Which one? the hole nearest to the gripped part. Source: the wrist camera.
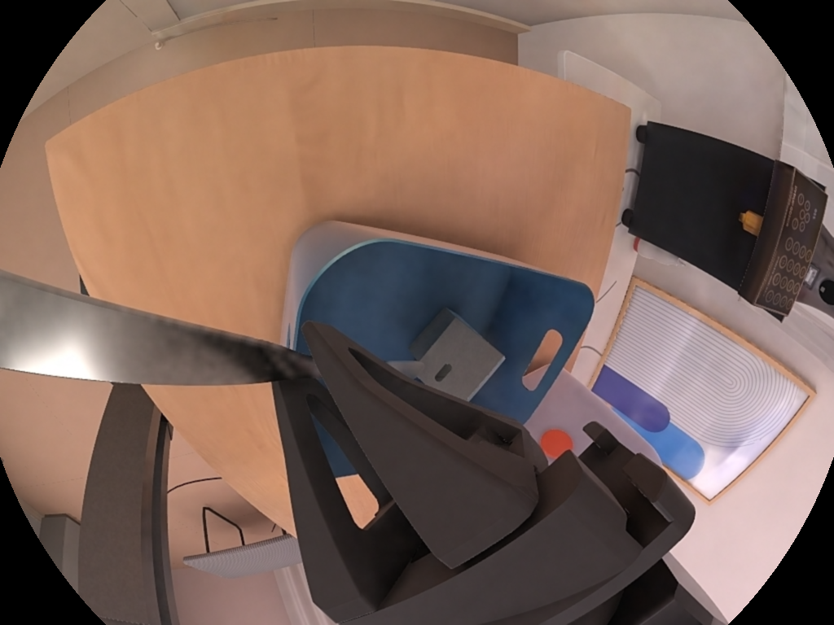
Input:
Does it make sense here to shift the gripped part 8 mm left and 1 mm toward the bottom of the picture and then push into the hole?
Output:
Not yet. That move goes the wrong way. Move the gripped part 8 mm right and 1 mm toward the bottom of the picture. Then guide it straight in.

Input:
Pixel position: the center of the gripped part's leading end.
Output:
(419, 371)

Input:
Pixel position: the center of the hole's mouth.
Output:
(443, 372)

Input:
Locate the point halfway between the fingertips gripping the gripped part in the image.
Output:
(299, 345)

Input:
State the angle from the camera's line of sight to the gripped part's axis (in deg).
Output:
18 degrees

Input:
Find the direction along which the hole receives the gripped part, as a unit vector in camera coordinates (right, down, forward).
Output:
[0.30, 0.20, 0.93]

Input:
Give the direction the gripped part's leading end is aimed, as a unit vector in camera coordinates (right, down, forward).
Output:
[0.32, 0.19, 0.93]

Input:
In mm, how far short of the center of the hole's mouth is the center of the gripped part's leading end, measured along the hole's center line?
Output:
Can't tell exactly when looking along the axis: about 31 to 55 mm. A side view would settle it.

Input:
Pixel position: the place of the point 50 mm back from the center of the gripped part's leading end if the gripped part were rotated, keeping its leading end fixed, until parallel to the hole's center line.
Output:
(389, 369)

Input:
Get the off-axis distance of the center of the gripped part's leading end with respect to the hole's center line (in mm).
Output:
8 mm
